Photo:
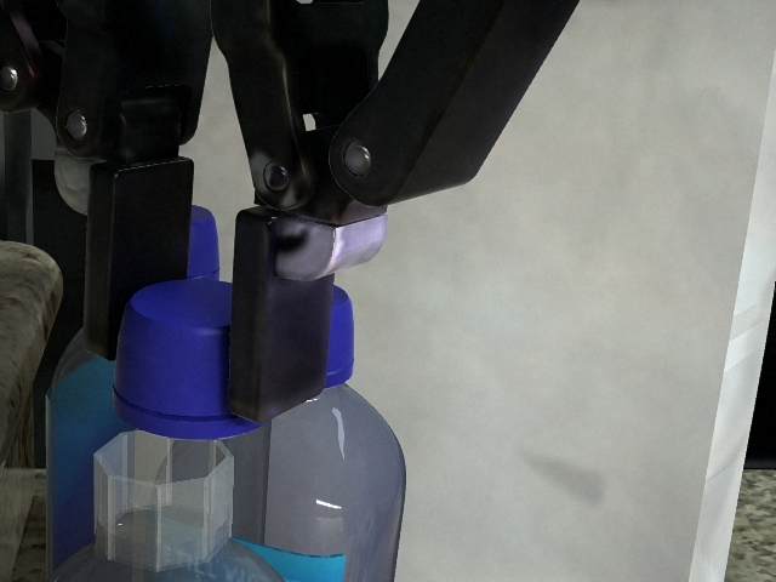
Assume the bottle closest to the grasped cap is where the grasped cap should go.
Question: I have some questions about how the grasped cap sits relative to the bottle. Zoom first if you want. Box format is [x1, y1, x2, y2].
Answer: [70, 192, 460, 582]
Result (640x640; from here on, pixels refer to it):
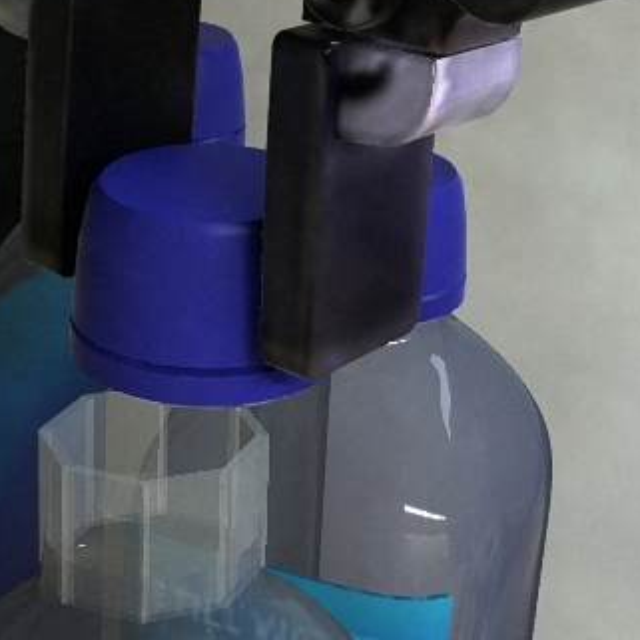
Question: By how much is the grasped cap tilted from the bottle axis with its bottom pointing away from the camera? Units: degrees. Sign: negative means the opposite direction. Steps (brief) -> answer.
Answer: Bottom at (207, 351)
20 mm back along its center line: (212, 193)
If it were straight, that would be at (211, 191)
The difference has a component of 1.4 px closer to the camera
At about 2.98 px/mm, that's 1.4 / 2.98 = 0.5 mm
Its rear end leans asin(0.5 / 20) = 1° that way, so its bottom points farther from the camera
=> 1
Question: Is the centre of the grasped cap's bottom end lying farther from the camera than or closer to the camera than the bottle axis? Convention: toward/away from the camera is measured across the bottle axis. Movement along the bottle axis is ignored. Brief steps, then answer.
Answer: Bottom at (207, 351), bottle at (154, 432)
Gap along the axis ≈ 8.0 mm
Pushed straight on, it lands at (205, 413)
Its miss has a component of 18.5 px farther from the camera
Scale that way ≈ 3.84 px/mm
Offset = 18.5 / 3.84 = 4.8 mm
=> farther
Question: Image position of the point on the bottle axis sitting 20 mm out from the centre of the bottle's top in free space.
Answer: (157, 272)
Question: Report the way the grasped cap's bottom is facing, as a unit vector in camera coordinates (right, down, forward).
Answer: [-0.08, 0.94, 0.34]
